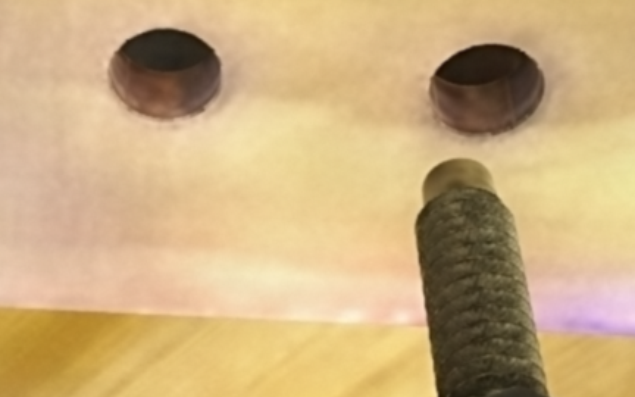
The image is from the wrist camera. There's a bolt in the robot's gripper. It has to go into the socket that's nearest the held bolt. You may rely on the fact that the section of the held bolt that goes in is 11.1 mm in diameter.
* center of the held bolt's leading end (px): (457, 182)
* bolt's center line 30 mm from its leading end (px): (486, 367)
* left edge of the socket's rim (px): (428, 102)
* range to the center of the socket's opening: 22.1 cm
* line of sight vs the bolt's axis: 42°

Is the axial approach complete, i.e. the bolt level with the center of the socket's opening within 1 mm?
no
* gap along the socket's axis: 19.5 mm
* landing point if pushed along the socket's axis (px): (441, 82)
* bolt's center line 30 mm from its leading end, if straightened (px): (485, 365)

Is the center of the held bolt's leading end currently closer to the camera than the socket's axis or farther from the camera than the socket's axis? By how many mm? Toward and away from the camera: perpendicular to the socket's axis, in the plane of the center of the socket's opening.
closer, 2.7 mm

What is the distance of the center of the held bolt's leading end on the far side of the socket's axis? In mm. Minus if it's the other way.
-2.7

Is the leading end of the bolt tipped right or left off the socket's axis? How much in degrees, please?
0°
